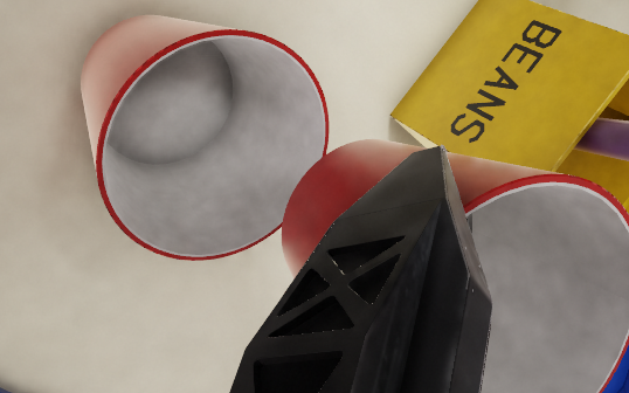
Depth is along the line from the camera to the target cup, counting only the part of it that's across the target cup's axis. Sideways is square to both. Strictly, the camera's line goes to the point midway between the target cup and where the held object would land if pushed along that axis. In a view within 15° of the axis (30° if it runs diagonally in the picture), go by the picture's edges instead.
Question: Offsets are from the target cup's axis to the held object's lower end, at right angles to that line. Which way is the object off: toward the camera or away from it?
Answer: Away from the camera, 17 mm.

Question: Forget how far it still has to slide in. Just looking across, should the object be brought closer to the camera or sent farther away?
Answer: closer

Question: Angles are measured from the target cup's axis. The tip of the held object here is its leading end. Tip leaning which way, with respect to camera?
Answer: Away from the camera.
